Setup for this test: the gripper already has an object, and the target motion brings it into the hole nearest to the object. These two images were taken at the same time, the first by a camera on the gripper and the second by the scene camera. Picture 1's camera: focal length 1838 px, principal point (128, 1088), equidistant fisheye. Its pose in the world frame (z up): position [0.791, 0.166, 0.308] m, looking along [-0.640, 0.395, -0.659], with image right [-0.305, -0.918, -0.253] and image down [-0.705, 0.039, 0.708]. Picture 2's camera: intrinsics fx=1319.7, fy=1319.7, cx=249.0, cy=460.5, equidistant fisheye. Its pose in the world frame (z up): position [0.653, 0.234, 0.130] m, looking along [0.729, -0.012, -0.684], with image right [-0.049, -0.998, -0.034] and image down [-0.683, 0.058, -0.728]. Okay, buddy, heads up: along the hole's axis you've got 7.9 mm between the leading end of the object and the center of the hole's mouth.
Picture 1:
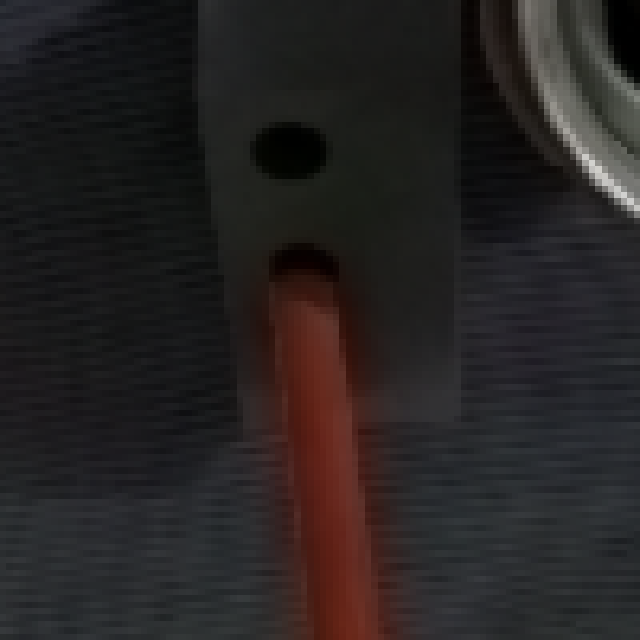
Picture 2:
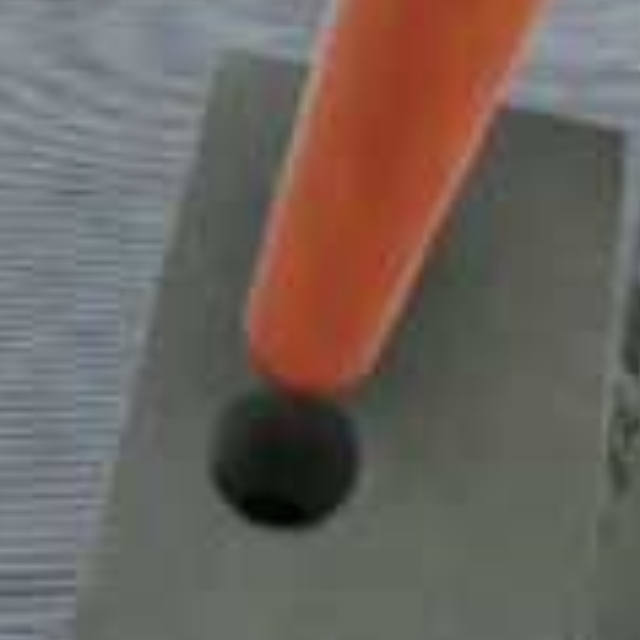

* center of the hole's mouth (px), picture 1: (301, 270)
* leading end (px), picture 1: (300, 287)
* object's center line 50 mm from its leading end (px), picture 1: (338, 583)
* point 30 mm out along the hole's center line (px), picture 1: (303, 433)
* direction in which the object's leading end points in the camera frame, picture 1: [-0.03, -0.93, 0.37]
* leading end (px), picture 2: (308, 338)
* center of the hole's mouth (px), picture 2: (284, 455)
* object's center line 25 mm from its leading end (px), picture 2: (404, 82)
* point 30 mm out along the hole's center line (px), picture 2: (333, 193)
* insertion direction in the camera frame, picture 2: [-0.05, 0.38, 0.92]
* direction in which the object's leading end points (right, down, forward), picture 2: [-0.13, 0.37, 0.92]
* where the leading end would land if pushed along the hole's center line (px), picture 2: (297, 394)
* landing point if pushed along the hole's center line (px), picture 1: (300, 247)
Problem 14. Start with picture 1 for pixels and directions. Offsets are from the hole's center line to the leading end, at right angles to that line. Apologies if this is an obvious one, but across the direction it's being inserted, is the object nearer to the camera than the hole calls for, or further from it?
nearer
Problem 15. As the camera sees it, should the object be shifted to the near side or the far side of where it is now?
the far side
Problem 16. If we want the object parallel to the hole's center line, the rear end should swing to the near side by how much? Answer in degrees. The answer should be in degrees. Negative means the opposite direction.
-1
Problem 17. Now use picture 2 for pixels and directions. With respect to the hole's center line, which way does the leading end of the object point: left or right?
left
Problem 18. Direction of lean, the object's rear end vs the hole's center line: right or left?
right
